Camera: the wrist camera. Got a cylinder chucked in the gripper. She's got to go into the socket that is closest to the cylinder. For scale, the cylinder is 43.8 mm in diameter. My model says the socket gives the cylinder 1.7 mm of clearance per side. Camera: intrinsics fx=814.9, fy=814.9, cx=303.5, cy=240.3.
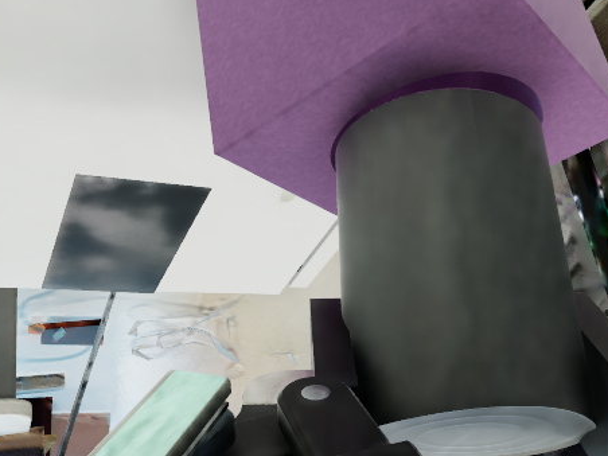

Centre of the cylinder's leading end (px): (437, 147)
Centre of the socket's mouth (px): (436, 142)
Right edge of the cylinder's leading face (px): (542, 129)
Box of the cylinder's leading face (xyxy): [335, 84, 541, 198]
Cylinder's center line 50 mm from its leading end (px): (464, 373)
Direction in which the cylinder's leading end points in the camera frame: [-0.03, -0.89, 0.45]
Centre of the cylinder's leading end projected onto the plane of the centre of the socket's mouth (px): (432, 128)
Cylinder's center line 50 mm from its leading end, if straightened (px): (497, 368)
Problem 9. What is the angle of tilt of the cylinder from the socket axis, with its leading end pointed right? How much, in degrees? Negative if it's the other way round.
7
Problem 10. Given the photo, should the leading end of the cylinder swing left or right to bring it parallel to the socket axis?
Left
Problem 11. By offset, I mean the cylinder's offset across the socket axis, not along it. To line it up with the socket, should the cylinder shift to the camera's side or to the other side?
the other side
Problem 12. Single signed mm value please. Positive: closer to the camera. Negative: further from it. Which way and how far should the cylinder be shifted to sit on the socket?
-5.8
